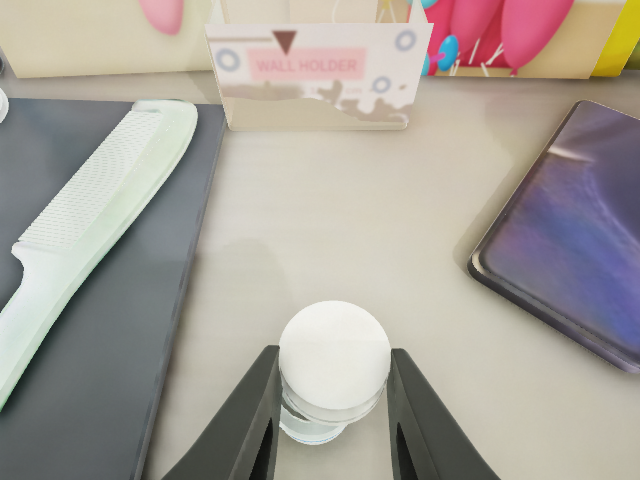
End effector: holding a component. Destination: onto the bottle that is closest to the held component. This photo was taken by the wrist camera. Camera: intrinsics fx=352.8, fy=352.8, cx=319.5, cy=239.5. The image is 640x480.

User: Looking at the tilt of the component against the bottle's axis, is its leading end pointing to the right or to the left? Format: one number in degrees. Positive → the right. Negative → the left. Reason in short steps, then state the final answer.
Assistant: Leading end at [332, 367]
10 mm back along its center line: [334, 352]
If it were straight, that would be at [334, 357]
The difference has a component of 0.3 px to the right
At about 4.19 px/mm, that's 0.3 / 4.19 = 0.1 mm
Its back end leans asin(0.1 / 10) = 1° that way, so its leading end points to the left
Answer: -1

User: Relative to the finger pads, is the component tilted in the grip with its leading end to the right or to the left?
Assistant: Left

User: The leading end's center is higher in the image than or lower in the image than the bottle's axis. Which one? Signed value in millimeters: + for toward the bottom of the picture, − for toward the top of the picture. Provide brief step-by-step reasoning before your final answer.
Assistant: Leading end at [332, 367], bottle at [312, 379]
Gap along the axis ≈ 7.9 mm
Pushed straight on, it lands at [331, 374]
Its miss has a component of 4.6 px toward the top of the picture
Scale that way ≈ 3.76 px/mm
Offset = 4.6 / 3.76 = 1.2 mm
Answer: -1.2

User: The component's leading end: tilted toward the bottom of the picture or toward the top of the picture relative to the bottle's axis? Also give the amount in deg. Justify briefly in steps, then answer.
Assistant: Leading end at [332, 367]
10 mm back along its center line: [334, 352]
If it were straight, that would be at [334, 357]
The difference has a component of 5.5 px toward the top of the picture
At about 4.27 px/mm, that's 5.5 / 4.27 = 1.3 mm
Its back end leans asin(1.3 / 10) = 7° that way, so its leading end points toward the bottom of the picture
Answer: Down, 7 degrees

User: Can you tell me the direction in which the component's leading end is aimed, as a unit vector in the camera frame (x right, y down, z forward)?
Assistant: [-0.01, 0.64, 0.77]

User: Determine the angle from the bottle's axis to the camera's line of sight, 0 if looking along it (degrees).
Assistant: 11 degrees

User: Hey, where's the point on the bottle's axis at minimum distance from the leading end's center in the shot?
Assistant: [312, 372]
